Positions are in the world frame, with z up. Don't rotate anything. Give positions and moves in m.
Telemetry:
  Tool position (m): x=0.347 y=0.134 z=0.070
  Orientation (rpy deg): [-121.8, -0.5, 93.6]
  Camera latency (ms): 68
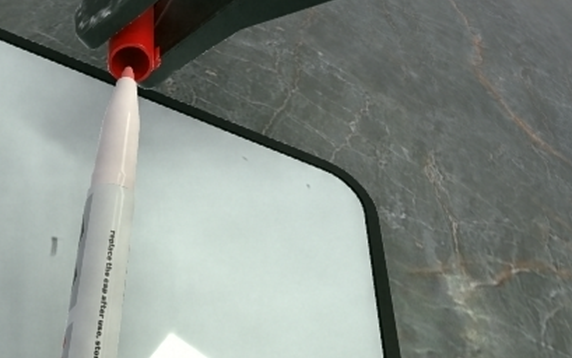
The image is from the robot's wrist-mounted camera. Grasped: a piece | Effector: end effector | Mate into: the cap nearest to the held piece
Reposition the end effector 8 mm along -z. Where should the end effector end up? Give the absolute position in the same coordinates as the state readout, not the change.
x=0.347 y=0.134 z=0.062
